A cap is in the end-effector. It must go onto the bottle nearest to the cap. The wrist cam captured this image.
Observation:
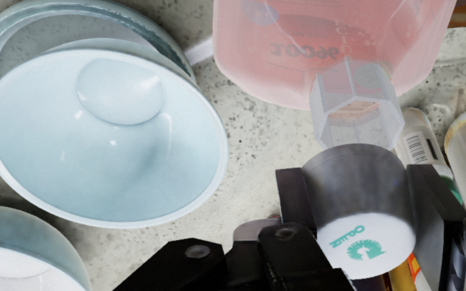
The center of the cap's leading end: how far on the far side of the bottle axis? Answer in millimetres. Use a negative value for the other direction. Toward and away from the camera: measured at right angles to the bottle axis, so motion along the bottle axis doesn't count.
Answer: 3.7

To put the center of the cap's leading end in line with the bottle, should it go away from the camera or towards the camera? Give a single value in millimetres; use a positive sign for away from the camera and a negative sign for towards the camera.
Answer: -3.7

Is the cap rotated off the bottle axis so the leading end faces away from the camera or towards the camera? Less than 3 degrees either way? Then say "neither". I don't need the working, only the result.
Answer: neither

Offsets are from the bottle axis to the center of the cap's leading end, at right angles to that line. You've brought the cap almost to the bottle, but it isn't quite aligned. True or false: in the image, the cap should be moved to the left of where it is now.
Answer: False

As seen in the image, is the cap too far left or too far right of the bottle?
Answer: Too far left

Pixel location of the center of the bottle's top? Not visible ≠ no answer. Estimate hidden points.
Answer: (359, 131)

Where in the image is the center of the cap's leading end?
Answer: (349, 184)

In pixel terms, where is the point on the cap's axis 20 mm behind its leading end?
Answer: (359, 238)

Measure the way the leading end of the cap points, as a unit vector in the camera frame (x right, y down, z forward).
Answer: [-0.06, -0.73, 0.68]

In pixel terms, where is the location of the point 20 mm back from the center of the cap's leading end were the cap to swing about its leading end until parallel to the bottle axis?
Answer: (360, 237)

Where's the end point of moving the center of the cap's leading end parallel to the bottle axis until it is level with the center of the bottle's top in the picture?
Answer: (341, 144)
